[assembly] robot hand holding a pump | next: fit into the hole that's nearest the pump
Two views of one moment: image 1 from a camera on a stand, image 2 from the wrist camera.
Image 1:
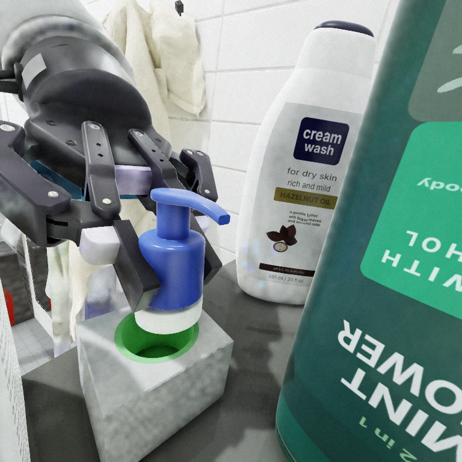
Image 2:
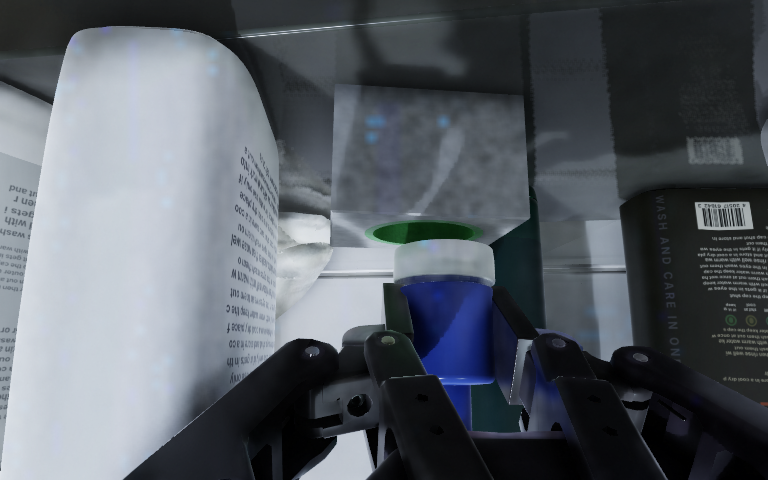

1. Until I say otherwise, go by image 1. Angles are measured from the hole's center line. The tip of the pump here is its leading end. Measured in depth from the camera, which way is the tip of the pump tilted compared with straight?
Toward the camera
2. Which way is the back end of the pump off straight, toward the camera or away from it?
Away from the camera, by 3°.
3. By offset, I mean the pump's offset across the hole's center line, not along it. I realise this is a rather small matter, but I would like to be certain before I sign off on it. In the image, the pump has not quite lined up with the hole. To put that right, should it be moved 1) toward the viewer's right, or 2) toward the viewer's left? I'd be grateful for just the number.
2
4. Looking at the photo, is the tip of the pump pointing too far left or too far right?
It's pointing too far right.
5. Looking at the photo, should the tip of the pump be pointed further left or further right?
It should be pointed further left.
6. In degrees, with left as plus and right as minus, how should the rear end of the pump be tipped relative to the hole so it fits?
-2°
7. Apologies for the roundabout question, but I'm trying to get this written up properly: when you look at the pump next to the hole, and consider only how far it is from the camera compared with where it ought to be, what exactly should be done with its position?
Move it closer to the camera
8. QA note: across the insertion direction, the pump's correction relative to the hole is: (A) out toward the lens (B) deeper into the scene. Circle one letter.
A
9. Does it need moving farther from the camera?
No.
